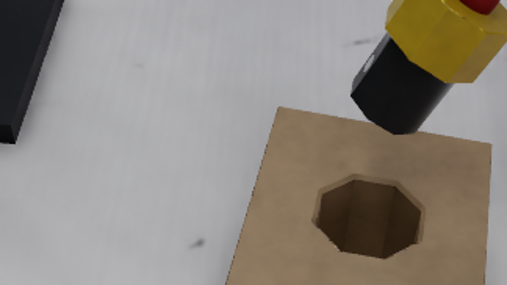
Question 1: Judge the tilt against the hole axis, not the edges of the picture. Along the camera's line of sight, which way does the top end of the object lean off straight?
Away from the camera

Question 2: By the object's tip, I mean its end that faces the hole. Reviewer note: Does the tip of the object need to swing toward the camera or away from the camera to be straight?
The tip needs to swing 8° away from the camera.

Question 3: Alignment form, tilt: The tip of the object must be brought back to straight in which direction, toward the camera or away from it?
The tip must be brought back 8° away from the camera.

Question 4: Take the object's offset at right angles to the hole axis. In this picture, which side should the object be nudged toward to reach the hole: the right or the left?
It should be nudged toward the right.

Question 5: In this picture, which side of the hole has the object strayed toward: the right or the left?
It has strayed toward the left.

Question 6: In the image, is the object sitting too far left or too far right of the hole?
Left

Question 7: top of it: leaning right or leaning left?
right

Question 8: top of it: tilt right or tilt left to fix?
left

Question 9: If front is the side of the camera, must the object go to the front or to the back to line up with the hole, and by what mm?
To the front, 3 mm.

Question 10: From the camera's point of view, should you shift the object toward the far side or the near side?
The near side

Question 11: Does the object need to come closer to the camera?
Yes.
